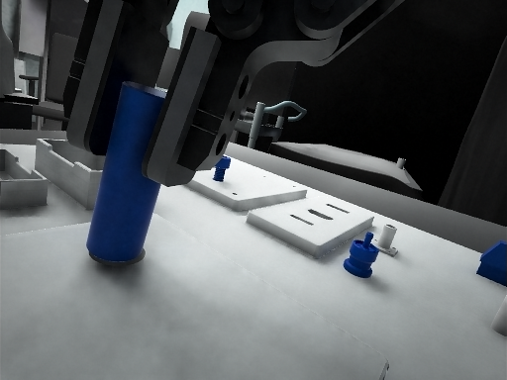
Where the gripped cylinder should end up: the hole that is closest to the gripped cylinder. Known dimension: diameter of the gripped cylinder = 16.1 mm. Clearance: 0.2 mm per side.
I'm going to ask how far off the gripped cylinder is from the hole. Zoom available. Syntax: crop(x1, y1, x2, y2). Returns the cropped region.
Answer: crop(10, 50, 300, 340)
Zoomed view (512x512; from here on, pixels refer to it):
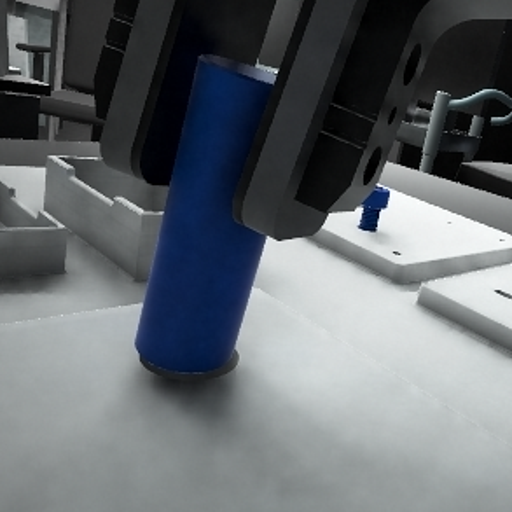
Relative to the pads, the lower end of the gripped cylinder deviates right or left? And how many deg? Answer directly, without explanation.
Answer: Left, 1°
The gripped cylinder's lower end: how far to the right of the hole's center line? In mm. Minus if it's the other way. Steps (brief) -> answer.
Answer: Lower end at (185, 347), hole at (191, 355)
Gap along the axis ≈ 3.4 mm
Pushed straight in, it lands at (183, 364)
Its miss has a component of 6.8 px left
Scale that way ≈ 6.0 px/mm
Offset = 6.8 / 6.0 = 1.1 mm
Final answer: -1.1
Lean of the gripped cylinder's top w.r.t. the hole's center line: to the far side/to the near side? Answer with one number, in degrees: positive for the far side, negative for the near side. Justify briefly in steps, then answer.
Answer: If it were straight, the gripped cylinder would be seen about 61° from end-on
It's seen about 56° from end-on
Its top leans 61 - 56 = 5° to the near side, so its lower end points to the far side
Final answer: -5
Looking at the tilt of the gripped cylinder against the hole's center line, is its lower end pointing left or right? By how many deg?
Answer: Left, 5°
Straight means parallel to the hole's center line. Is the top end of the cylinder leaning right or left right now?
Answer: Right
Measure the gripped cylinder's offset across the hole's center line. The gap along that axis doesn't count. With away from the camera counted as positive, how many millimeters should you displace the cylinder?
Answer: 3.4 mm
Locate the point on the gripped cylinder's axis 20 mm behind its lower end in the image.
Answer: (211, 246)
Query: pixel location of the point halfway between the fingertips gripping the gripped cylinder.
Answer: (235, 158)
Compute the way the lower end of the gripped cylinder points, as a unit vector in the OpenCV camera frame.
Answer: [-0.35, 0.89, 0.29]
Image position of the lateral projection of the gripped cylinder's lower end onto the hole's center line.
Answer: (193, 338)
